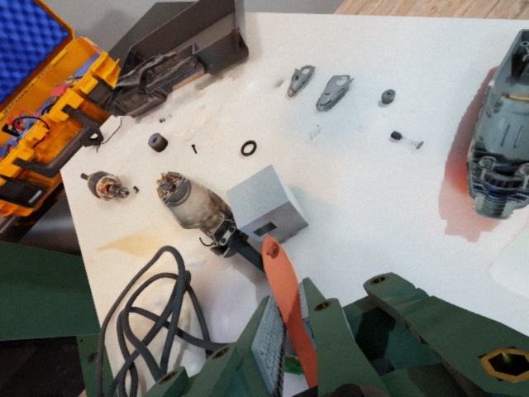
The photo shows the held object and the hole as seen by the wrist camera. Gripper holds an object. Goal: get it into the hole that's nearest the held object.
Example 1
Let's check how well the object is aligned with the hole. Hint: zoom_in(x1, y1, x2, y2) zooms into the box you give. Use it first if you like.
zoom_in(200, 200, 310, 310)
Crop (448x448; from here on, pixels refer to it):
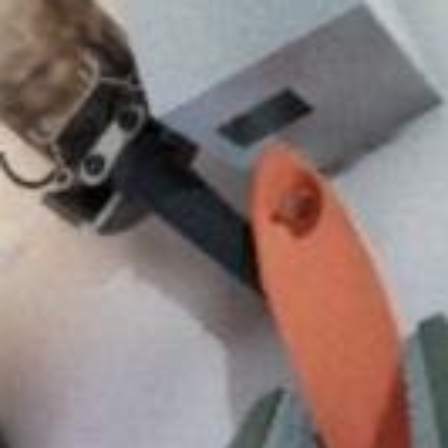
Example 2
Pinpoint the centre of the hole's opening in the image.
(264, 119)
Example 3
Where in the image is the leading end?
(282, 159)
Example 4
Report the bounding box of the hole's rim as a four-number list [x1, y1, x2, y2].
[212, 87, 315, 149]
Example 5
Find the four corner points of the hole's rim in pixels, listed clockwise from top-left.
(212, 129), (288, 87), (315, 110), (243, 149)
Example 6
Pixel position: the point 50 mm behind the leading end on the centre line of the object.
(359, 397)
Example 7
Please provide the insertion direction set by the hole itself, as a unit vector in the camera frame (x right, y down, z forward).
[-0.32, -0.77, 0.56]
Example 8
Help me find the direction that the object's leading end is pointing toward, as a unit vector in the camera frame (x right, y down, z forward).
[-0.23, -0.64, 0.73]
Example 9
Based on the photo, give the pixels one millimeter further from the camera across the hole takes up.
2.2
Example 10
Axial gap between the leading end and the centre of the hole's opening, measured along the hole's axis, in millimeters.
7.6 mm
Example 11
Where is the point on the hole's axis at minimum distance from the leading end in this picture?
(277, 152)
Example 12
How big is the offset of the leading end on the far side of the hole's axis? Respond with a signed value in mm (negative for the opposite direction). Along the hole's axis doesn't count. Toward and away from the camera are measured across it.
4.0
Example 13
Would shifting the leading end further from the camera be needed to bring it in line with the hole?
No
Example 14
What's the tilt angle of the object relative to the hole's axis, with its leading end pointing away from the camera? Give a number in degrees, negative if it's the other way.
13
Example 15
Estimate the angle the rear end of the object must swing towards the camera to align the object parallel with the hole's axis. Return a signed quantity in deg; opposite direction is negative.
-13
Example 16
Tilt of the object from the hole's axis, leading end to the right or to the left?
Right
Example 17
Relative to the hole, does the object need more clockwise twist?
No.
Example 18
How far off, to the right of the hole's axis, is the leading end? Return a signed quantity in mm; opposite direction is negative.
0.4
